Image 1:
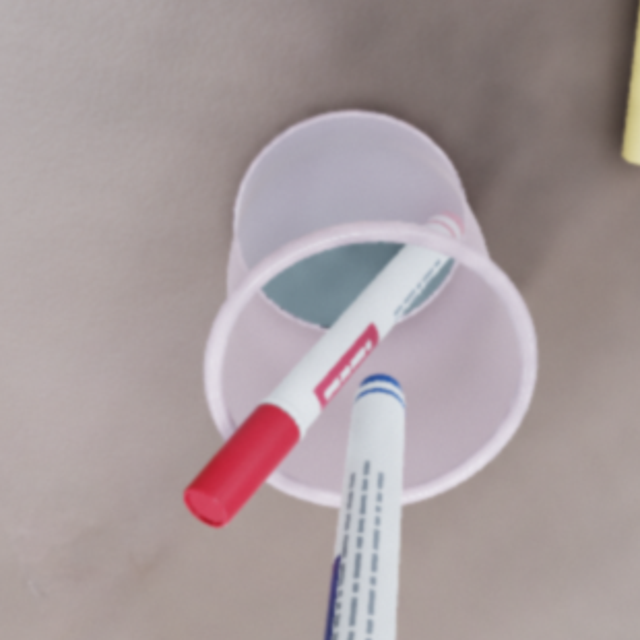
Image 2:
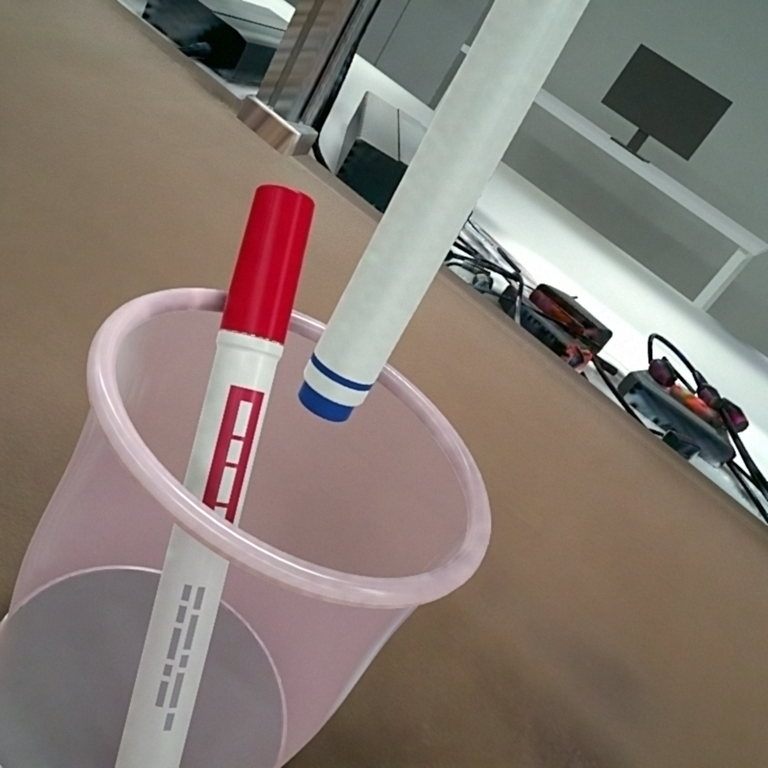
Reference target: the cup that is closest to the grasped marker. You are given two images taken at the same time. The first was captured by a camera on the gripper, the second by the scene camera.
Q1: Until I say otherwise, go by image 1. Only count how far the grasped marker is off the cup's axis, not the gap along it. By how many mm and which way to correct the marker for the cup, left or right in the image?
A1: 1.4 mm left
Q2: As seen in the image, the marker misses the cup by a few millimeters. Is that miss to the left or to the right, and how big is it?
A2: To the right, 1.4 mm
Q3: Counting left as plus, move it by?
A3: 1.4 mm
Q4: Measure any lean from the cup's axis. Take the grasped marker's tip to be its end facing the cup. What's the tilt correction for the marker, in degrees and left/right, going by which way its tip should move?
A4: 8° left
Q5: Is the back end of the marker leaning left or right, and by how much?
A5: Left, 8°
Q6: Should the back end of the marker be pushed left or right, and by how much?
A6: Right, 8°
